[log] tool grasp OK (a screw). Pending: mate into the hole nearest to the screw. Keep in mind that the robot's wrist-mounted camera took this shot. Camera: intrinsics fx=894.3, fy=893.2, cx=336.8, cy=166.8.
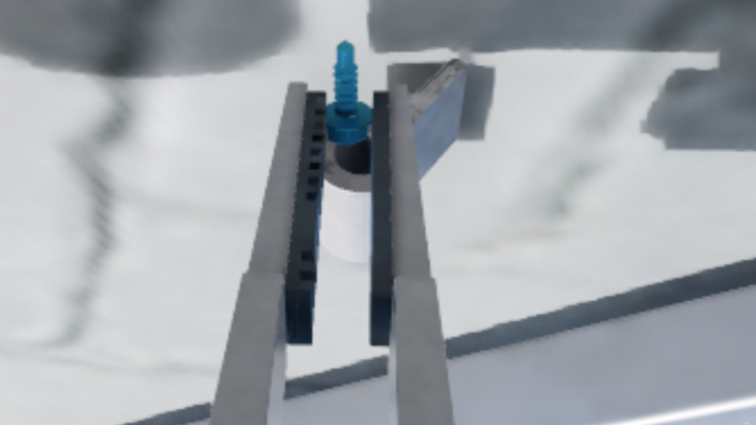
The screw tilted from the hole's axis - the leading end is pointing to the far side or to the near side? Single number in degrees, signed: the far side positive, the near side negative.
-17
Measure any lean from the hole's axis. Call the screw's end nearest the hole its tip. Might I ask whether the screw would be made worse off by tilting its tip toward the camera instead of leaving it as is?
Yes
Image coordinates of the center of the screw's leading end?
[346, 134]
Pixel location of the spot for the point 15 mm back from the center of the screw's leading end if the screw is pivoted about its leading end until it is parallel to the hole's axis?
[346, 82]
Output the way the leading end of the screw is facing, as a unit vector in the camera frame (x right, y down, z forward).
[0.02, 0.81, 0.58]
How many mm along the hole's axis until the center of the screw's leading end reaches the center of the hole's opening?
6.3 mm
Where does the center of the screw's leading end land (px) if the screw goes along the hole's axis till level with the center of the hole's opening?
[347, 154]
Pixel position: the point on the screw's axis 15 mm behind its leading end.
[345, 67]
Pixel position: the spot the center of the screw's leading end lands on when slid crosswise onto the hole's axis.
[361, 132]
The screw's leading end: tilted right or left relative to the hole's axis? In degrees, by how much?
right, 1°
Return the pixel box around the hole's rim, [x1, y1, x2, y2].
[333, 131, 389, 174]
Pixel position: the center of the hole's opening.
[361, 152]
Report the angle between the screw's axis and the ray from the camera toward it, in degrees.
57°
